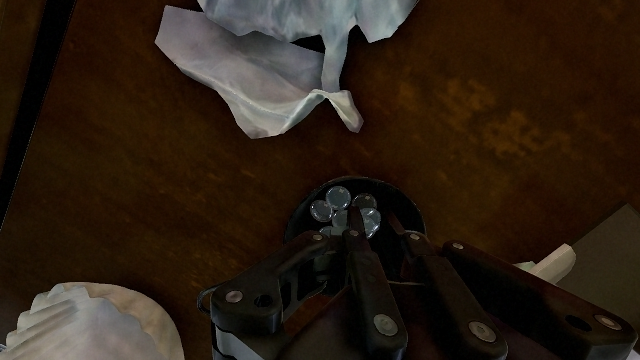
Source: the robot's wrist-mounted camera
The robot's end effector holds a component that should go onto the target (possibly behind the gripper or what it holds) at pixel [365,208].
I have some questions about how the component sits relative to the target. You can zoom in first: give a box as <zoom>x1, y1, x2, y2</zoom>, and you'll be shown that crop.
<zoom>320, 160, 420, 260</zoom>
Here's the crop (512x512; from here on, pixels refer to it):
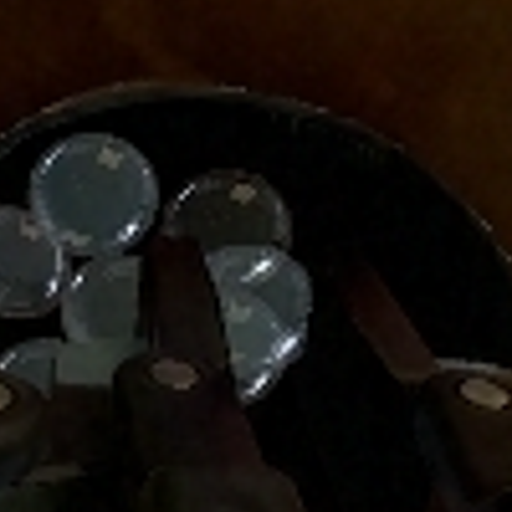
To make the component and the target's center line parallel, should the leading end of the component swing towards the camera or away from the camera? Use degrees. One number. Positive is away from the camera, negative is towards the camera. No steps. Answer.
+5.2
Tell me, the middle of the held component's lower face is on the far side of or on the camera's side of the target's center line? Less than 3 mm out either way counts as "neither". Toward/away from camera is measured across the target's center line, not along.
neither
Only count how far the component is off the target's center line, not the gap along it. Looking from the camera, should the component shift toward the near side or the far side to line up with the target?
Near side
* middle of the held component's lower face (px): (241, 298)
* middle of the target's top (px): (230, 246)
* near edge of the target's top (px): (219, 210)
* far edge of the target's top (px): (241, 281)
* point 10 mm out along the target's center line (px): (239, 274)
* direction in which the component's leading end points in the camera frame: [0.04, -0.37, 0.93]
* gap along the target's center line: 12.1 mm
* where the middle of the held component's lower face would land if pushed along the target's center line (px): (230, 262)
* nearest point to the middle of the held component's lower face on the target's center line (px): (241, 281)
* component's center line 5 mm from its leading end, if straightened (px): (246, 314)
